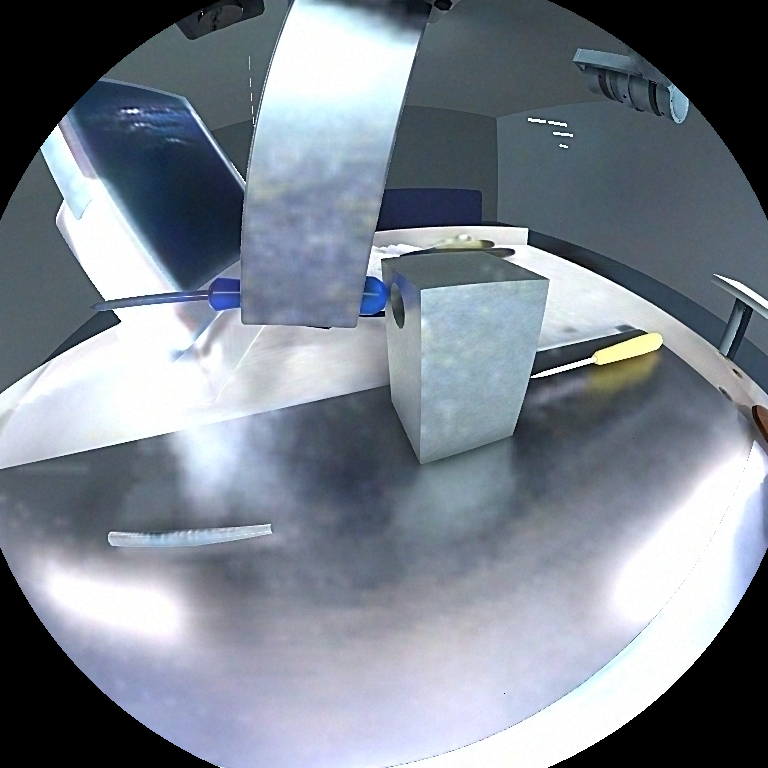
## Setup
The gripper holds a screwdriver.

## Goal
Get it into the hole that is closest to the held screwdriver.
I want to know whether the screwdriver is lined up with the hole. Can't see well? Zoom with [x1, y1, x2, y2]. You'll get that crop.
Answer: [340, 260, 450, 370]
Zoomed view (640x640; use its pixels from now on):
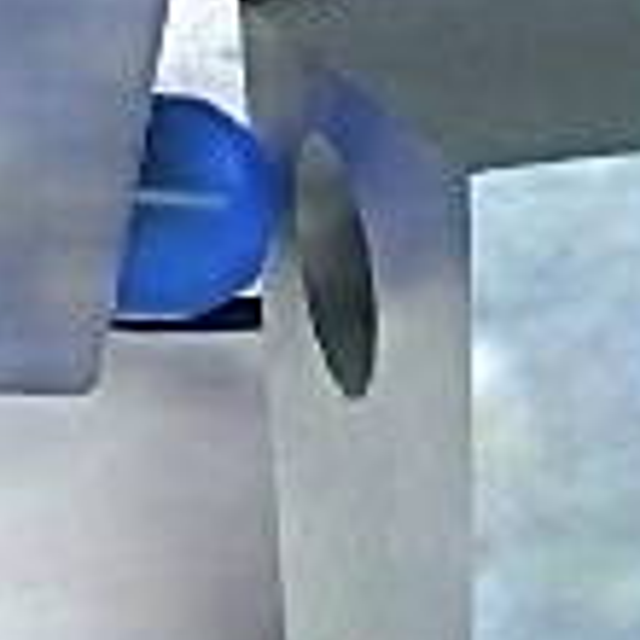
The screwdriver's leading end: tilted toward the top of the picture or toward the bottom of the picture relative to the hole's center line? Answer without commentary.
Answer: down
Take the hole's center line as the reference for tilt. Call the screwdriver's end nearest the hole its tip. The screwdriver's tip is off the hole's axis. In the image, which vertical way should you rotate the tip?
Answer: Up
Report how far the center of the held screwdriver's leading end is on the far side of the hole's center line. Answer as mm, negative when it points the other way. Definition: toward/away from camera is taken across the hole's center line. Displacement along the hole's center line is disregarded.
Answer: 9
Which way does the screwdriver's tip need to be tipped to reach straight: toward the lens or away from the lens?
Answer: Toward the lens, by 5°.
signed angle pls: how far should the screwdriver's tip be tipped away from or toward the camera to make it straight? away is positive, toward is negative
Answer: -5°
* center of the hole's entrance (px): (333, 267)
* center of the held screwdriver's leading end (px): (250, 213)
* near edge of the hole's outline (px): (371, 265)
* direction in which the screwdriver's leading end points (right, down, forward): [0.96, -0.02, 0.29]
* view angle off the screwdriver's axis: 74°
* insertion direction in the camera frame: [0.96, -0.21, 0.16]
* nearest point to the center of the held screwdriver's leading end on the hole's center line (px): (304, 272)
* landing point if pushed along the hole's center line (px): (276, 209)
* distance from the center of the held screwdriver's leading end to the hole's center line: 10 mm
